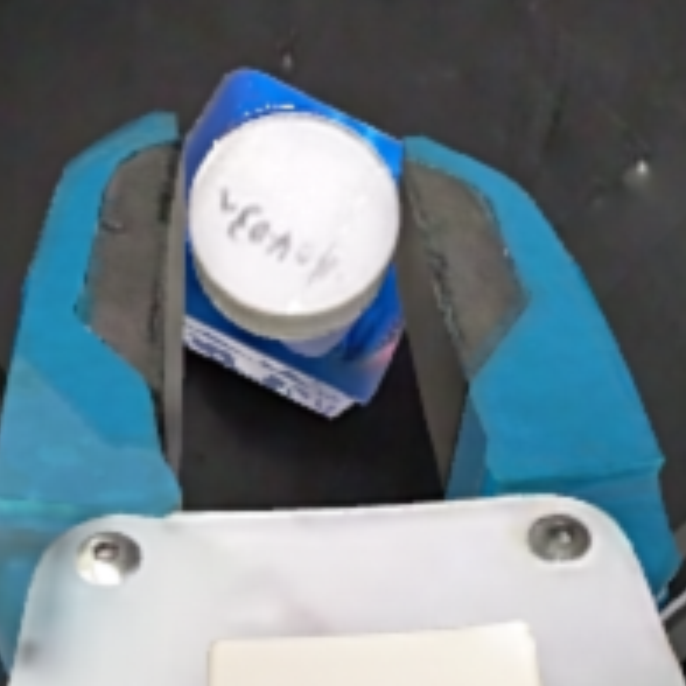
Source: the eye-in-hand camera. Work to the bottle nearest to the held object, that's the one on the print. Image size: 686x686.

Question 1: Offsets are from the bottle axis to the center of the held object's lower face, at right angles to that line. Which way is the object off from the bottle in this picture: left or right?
right

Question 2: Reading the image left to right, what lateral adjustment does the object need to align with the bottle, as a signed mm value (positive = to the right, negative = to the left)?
-2.0 mm

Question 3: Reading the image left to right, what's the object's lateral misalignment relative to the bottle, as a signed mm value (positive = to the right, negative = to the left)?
+2.0 mm

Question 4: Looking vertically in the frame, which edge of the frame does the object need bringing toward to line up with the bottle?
The top edge
